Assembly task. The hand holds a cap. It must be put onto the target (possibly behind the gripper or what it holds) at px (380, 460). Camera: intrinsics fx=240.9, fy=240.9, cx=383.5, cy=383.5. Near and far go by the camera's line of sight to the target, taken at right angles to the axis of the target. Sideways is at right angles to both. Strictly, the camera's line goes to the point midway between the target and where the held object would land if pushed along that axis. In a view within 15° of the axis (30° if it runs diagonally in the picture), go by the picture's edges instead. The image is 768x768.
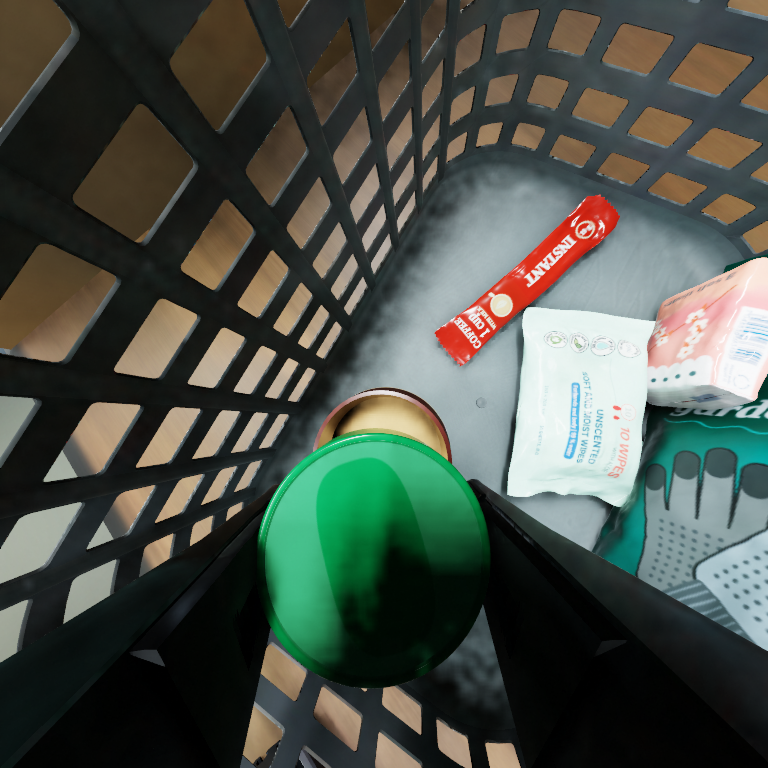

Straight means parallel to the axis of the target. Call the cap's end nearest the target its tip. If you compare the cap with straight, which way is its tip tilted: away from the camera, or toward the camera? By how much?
Away from the camera, 3 degrees
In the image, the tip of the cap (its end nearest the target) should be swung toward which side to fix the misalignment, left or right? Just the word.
right
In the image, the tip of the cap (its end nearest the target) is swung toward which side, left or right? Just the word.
left
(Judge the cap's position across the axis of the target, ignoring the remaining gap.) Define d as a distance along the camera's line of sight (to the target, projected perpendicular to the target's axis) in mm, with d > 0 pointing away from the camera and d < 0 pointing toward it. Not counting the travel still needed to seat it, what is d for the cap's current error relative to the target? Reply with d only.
18.4
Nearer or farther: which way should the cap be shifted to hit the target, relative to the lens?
Nearer
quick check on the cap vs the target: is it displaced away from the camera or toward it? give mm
away from the camera, 18.4 mm
